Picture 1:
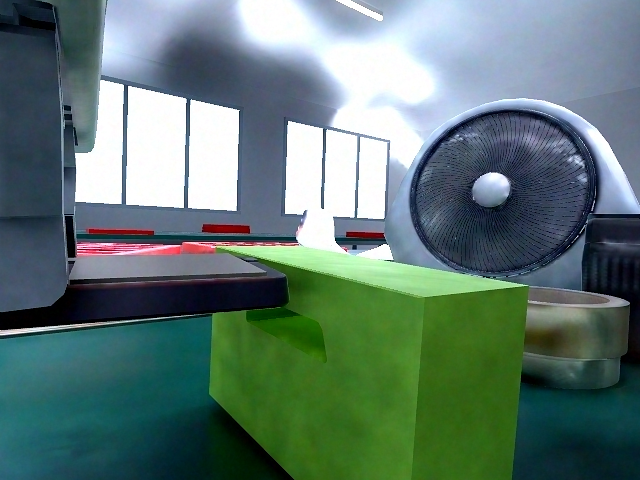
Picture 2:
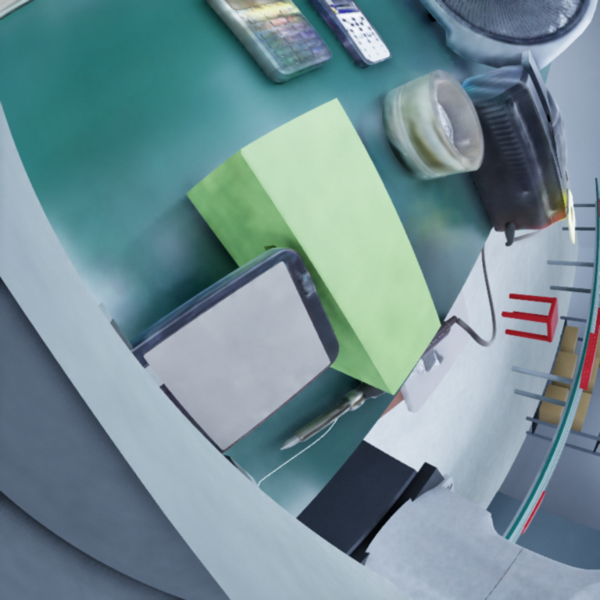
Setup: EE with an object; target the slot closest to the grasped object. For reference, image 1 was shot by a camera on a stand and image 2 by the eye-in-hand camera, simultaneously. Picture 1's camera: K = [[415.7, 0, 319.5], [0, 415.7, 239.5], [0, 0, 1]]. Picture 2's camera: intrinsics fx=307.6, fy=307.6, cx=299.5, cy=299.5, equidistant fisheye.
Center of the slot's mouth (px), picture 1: [281, 323]
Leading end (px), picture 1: [267, 276]
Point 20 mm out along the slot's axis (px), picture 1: [226, 330]
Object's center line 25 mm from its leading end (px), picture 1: [192, 279]
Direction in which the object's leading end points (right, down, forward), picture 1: [0.89, 0.00, 0.46]
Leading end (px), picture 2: [317, 304]
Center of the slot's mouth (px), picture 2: [305, 297]
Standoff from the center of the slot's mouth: 4 mm
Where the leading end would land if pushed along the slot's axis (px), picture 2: [325, 295]
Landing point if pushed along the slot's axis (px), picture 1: [278, 275]
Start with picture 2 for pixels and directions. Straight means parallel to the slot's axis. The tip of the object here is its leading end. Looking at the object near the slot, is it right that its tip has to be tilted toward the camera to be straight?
Yes
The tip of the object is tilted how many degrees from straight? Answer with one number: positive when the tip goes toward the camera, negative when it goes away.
-3.5°
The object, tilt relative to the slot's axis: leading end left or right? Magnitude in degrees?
Right, 8.4 degrees
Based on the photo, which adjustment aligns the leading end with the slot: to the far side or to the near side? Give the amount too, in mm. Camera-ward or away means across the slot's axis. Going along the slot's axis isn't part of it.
Far side, 15 mm
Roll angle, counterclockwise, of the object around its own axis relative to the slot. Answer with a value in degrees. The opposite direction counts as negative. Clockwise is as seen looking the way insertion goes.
-1.0
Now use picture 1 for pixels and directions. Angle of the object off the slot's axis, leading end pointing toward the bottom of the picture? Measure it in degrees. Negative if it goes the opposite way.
0.9
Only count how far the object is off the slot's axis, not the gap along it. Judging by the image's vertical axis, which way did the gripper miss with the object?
Up
